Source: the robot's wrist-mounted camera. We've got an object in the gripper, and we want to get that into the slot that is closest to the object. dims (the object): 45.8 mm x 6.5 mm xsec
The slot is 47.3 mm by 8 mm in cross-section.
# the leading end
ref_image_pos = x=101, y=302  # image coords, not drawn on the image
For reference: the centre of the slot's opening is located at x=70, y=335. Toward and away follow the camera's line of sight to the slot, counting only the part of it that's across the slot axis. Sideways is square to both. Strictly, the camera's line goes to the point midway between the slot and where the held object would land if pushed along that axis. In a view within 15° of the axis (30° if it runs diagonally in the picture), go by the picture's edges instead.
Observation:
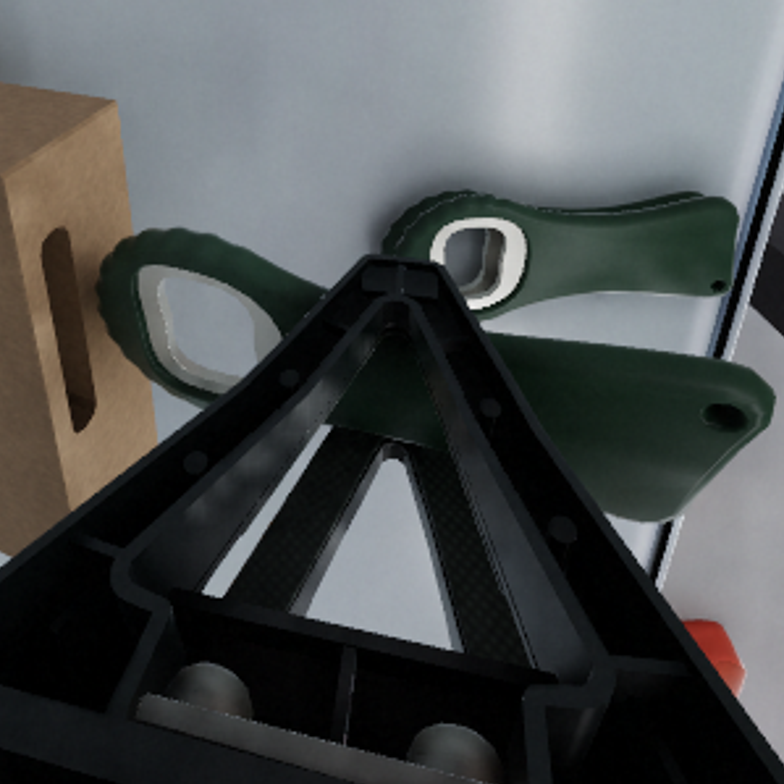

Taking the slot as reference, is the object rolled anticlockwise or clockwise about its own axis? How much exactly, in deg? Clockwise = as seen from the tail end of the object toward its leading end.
anticlockwise, 8°
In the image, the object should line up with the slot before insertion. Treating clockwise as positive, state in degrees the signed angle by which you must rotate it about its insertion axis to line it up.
+8°
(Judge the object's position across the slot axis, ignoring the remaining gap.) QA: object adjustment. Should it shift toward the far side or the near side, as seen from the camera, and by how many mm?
Near side, 3.4 mm
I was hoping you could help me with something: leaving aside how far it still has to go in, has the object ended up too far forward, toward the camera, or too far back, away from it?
back
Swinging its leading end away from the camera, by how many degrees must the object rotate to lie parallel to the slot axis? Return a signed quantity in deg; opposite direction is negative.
-1
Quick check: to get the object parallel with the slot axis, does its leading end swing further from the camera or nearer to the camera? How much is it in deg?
nearer, 1°
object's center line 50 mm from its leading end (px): x=345, y=361
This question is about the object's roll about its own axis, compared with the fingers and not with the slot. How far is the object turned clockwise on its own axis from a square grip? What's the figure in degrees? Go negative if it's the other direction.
0
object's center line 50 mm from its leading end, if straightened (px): x=344, y=369
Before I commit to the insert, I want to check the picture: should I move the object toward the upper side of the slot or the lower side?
Move it toward the lower side in the picture.
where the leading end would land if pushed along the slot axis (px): x=92, y=300
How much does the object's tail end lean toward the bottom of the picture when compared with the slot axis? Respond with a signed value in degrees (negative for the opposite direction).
-1
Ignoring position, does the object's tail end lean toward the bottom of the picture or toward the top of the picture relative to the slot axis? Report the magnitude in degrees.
up, 1°
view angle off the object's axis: 58°
